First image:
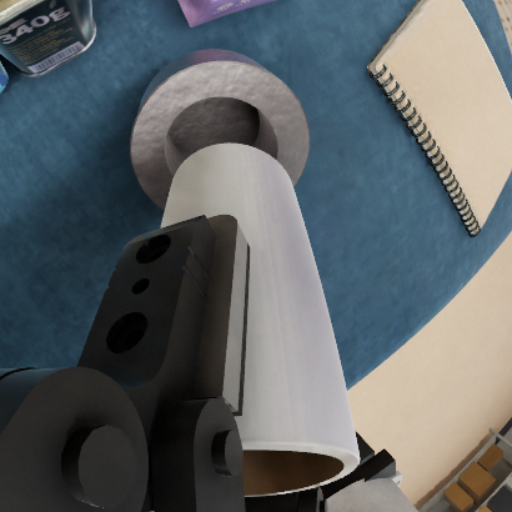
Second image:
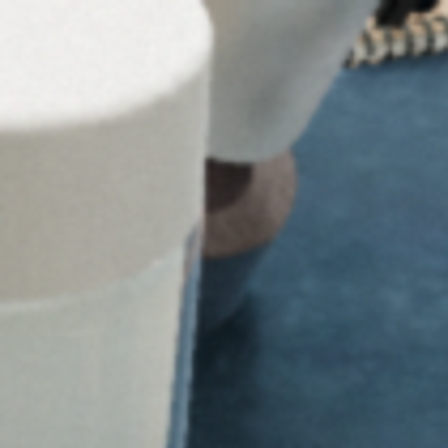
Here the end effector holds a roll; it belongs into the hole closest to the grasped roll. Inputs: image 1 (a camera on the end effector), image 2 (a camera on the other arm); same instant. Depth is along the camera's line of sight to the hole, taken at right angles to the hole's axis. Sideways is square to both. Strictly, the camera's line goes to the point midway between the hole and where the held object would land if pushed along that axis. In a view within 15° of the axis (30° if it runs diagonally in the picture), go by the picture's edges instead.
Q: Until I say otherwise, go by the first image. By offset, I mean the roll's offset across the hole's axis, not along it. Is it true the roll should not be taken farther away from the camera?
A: Yes

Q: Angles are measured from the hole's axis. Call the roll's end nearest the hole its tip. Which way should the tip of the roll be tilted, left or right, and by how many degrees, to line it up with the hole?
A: Left, 7 degrees

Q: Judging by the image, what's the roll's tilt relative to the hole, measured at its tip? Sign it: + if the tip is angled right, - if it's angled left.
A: 7°
